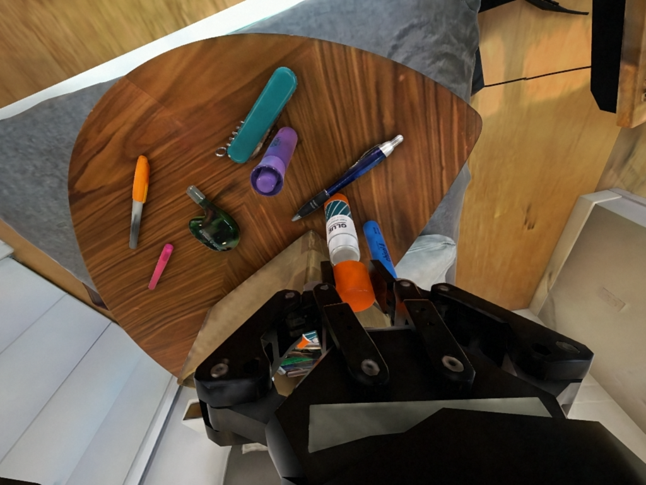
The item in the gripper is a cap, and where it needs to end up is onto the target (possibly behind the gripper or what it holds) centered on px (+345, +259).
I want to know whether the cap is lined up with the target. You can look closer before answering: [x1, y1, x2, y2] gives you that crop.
[300, 220, 400, 320]
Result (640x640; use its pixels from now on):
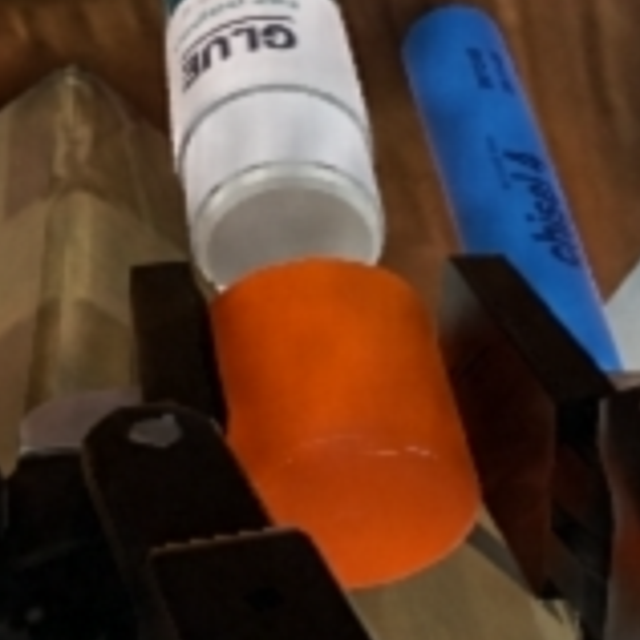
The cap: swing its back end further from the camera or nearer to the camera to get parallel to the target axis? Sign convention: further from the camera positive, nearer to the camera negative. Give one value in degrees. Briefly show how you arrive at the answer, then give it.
If it were straight, the cap would be seen about 44° from end-on
It's seen about 50° from end-on
Its back end leans 50 - 44 = 6° further from the camera, so its leading end points nearer to the camera
So: -6
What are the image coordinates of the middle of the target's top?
[291, 251]
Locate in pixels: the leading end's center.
[309, 337]
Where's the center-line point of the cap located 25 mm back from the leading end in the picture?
[344, 522]
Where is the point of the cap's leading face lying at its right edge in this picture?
[429, 318]
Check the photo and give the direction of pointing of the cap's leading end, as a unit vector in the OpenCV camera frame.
[-0.06, -0.67, 0.74]
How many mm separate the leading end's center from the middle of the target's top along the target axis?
17.4 mm
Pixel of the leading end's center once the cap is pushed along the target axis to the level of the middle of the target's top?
[294, 241]
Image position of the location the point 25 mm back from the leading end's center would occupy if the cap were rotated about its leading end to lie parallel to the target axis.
[336, 507]
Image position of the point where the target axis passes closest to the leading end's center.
[306, 347]
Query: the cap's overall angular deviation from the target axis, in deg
6°
